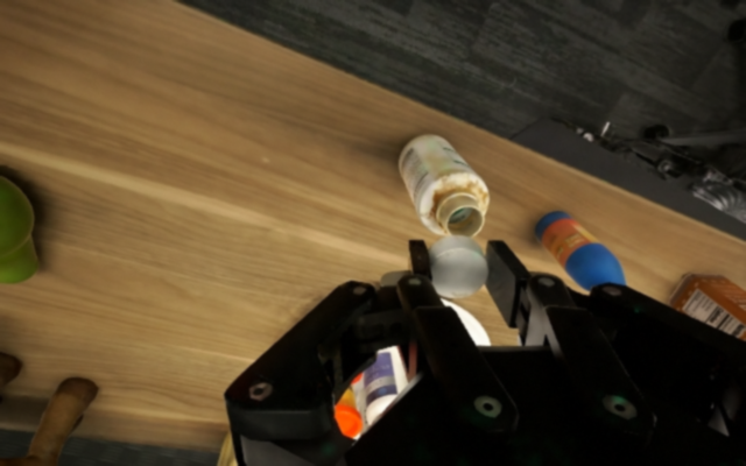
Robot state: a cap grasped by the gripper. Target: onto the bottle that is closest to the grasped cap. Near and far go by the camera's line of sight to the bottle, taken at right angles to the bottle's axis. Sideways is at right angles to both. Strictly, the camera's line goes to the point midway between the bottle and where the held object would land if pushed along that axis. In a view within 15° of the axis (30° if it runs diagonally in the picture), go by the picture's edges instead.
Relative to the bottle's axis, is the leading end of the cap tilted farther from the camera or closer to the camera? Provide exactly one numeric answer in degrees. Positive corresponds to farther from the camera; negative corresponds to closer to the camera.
+5

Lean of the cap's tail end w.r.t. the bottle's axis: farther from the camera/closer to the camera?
closer

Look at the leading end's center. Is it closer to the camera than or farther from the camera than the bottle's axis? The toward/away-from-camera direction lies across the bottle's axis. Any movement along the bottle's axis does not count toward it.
closer

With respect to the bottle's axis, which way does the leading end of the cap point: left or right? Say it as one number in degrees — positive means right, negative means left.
+4

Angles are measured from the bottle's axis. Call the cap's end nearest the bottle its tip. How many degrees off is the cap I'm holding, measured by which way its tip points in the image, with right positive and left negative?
4°
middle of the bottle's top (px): x=465, y=223
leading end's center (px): x=453, y=260
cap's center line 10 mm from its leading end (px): x=457, y=273
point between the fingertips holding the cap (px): x=453, y=259
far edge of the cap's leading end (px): x=465, y=281
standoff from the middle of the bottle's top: 33 mm
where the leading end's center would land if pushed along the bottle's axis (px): x=435, y=223
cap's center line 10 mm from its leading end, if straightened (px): x=459, y=273
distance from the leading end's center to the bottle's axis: 16 mm
